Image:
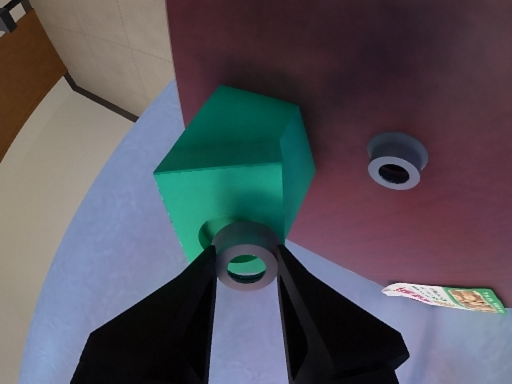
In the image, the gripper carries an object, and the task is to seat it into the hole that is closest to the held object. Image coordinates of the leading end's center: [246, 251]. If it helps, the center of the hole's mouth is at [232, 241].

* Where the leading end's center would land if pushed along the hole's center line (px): [247, 242]
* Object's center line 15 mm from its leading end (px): [246, 269]
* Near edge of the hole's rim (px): [234, 215]
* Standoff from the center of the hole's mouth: 0.6 cm
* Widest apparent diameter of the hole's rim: 70 px
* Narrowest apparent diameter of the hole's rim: 47 px

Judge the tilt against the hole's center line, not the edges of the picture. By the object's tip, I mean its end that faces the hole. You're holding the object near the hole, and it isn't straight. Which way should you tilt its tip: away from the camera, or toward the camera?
toward
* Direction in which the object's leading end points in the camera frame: [-0.03, -0.38, 0.92]
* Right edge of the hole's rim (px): [267, 245]
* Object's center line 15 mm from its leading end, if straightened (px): [244, 274]
